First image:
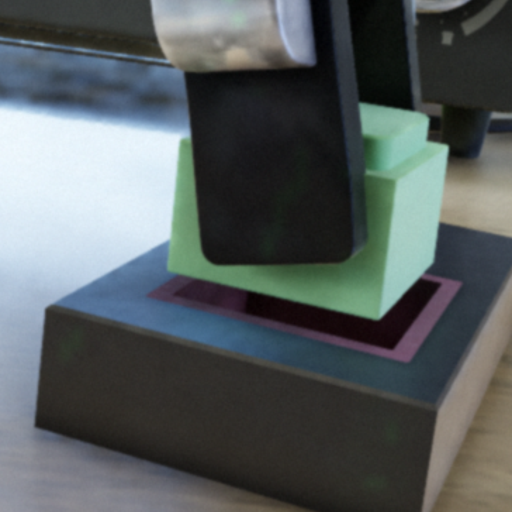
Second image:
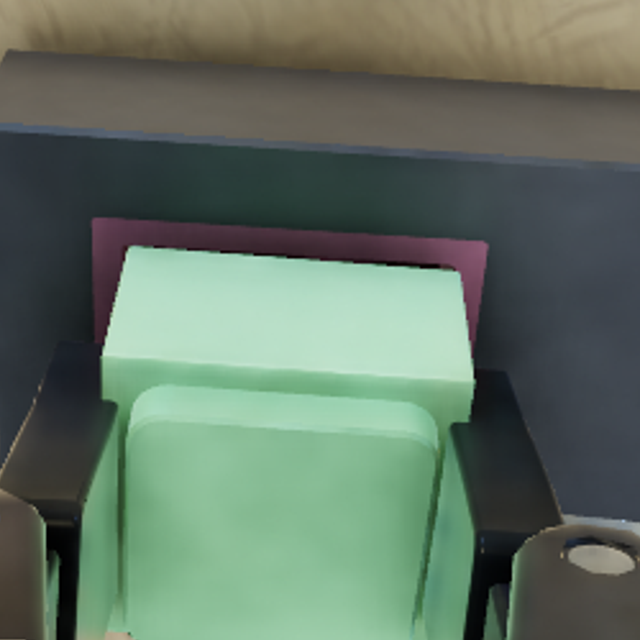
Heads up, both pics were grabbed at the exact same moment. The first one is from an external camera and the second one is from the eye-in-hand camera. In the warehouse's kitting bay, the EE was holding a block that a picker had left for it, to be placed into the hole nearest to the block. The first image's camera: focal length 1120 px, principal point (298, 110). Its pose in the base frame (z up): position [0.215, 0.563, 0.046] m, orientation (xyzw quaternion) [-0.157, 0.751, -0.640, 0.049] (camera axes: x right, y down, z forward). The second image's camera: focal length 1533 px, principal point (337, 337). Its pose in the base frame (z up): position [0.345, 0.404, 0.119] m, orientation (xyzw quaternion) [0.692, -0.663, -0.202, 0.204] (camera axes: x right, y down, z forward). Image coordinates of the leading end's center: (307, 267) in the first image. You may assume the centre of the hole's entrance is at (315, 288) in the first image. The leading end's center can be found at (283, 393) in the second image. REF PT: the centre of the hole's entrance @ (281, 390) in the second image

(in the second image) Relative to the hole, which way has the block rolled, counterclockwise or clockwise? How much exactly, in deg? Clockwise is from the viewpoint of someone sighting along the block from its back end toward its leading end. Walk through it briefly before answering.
Across its leading end, its midline runs from (125, 382) to (440, 404)
Matched to the hole, that would run from (125, 385) to (440, 402)
So it's rolled about 1° clockwise
=> 1° clockwise
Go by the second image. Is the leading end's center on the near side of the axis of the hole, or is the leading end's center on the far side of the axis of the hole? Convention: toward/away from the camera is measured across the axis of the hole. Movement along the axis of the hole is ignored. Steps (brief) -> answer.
The second image: leading end at (283, 393), hole at (281, 390)
The first image: leading end at (307, 267), hole at (315, 288)
Let g be the gap along the axis, d the offset away from the second image's camera, and s the offset to the right in the second image
s ≈ 0.2 mm
In the second image it looks 0.3 mm out along the axis: 0.58 g + 0.82 d = 0.3
In the first image it looks 3.0 mm out along the axis: 0.95 g - 0.09 d + 0.31 s = 3.0
Solving: g = 2.9 mm, d = -1.7 mm
=> near side
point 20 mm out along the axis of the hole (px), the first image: (333, 158)
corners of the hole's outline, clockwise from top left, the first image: (171, 295), (254, 240), (442, 283), (392, 350)
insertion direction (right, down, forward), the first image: [-0.13, 0.98, 0.18]
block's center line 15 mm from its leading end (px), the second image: (279, 486)
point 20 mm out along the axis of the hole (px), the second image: (273, 516)
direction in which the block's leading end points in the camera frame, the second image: [0.00, -0.54, 0.84]
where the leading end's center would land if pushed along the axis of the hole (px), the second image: (284, 377)
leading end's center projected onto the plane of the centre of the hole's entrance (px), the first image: (305, 285)
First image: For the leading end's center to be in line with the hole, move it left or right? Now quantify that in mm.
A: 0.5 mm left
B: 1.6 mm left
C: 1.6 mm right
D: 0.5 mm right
C
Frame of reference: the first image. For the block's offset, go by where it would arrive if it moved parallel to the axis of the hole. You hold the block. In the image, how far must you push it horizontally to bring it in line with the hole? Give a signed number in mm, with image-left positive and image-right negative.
-1.6 mm
